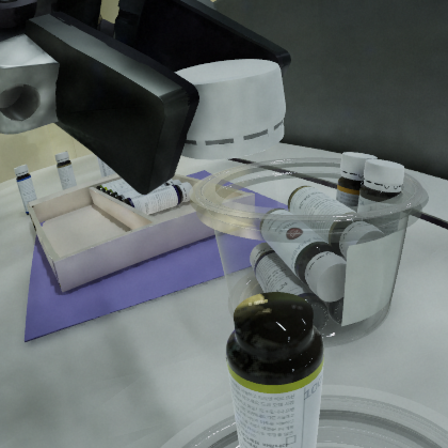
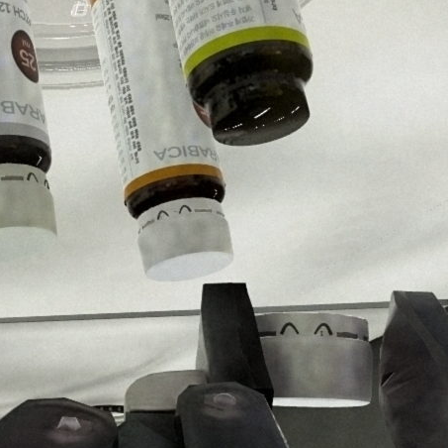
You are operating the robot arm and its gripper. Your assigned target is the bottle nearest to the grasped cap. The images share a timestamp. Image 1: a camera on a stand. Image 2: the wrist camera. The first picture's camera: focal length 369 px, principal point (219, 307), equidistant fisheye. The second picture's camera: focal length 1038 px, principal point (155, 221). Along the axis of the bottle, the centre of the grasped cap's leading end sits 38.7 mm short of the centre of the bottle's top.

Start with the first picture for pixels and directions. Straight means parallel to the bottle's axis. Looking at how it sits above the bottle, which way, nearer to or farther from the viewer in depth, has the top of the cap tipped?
Toward the viewer

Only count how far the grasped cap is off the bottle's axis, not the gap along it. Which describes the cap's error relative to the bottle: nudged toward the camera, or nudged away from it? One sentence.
It's nudged away from the camera.

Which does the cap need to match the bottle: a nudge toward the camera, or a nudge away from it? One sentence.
It needs a nudge toward the camera.

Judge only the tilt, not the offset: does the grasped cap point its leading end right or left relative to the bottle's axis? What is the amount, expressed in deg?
right, 1 degree
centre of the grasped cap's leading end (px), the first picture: (229, 137)
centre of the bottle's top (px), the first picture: (273, 312)
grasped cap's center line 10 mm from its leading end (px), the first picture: (221, 87)
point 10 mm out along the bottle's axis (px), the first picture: (271, 273)
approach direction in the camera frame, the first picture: [0.12, 0.83, 0.54]
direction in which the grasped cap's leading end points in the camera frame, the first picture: [0.15, 0.68, 0.72]
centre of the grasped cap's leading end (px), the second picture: (304, 320)
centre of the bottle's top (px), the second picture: (261, 124)
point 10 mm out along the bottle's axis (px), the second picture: (272, 174)
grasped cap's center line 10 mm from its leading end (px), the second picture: (304, 381)
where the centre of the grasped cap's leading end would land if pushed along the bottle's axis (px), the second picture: (256, 112)
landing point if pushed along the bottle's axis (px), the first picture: (247, 309)
